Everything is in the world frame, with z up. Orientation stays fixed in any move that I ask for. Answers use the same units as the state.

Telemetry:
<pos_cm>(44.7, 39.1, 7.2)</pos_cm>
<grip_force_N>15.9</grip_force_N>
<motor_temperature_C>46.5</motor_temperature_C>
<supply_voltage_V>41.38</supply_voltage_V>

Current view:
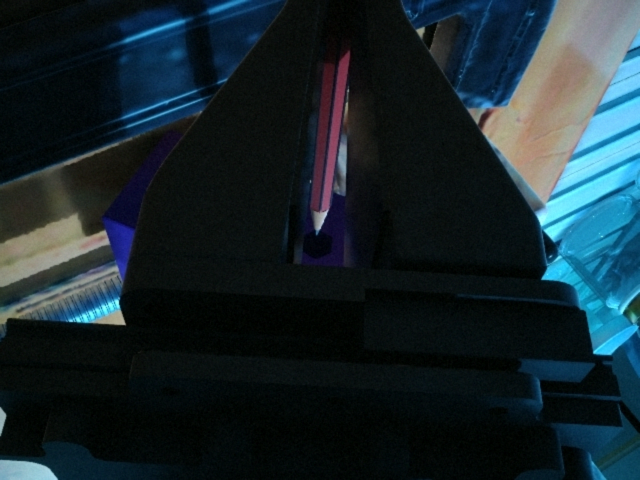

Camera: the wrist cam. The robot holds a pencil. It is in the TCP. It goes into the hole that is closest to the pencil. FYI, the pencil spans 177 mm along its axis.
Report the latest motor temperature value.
46.5 C
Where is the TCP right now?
(44.7, 39.1, 7.2)
